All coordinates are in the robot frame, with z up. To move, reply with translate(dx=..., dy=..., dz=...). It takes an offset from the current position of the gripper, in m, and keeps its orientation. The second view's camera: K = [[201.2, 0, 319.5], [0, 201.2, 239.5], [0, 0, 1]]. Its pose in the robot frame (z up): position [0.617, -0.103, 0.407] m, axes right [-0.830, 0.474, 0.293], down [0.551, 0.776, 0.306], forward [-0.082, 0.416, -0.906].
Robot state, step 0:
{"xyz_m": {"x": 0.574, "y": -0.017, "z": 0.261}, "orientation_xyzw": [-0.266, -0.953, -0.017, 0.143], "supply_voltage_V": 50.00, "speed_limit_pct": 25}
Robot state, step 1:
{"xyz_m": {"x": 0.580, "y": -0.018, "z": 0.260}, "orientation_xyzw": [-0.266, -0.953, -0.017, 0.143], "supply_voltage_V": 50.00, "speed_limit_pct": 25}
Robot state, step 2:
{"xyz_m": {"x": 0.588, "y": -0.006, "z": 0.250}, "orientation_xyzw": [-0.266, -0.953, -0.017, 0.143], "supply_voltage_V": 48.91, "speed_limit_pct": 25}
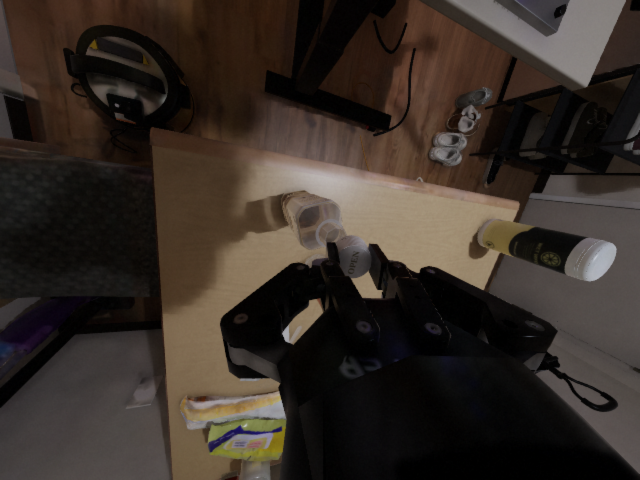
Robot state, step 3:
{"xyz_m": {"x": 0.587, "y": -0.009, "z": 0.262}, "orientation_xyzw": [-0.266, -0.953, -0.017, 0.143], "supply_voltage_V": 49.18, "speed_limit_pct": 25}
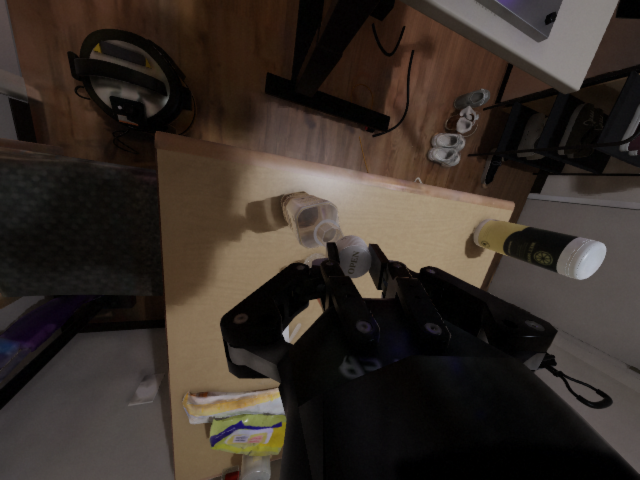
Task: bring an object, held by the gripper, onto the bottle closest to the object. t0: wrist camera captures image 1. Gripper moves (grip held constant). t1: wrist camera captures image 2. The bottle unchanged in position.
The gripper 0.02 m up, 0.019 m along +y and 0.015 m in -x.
translate(dx=-0.015, dy=0.019, dz=0.020)

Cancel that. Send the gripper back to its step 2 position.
translate(dx=0.001, dy=0.003, dz=-0.012)
